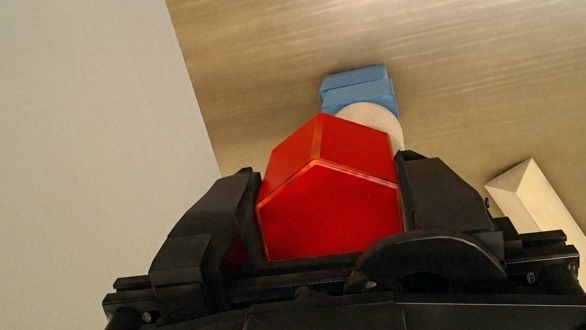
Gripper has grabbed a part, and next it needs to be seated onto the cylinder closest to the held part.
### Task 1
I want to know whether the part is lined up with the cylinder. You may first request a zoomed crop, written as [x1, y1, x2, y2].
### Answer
[180, 40, 440, 300]
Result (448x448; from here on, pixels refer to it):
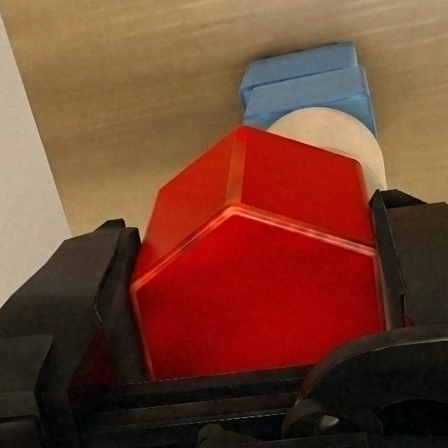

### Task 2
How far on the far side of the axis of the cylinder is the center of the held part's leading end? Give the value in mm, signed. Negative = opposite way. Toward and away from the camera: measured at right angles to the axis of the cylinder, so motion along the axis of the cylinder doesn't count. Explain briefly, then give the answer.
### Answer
Leading end at (265, 228), cylinder at (315, 217)
Gap along the axis ≈ 11.6 mm
Pushed straight on, it lands at (269, 206)
Its miss has a component of 5.1 px nearer to the camera
Scale that way ≈ 4.65 px/mm
Offset = 5.1 / 4.65 = 1.1 mm
Answer: -1.1

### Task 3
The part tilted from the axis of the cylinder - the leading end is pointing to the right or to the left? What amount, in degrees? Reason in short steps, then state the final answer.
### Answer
Leading end at (265, 228)
30 mm back along its center line: (261, 303)
If it were straight, that would be at (250, 302)
The difference has a component of 10.5 px to the right
At about 6.28 px/mm, that's 10.5 / 6.28 = 1.7 mm
Its tail end leans asin(1.7 / 30) = 3° that way, so its leading end points to the left
Answer: Left, 3°

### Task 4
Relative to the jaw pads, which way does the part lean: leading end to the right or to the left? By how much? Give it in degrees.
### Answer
Right, 1°
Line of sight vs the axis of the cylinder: 22°
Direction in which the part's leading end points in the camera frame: [0.09, -0.38, 0.92]
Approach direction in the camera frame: [0.14, -0.38, 0.91]
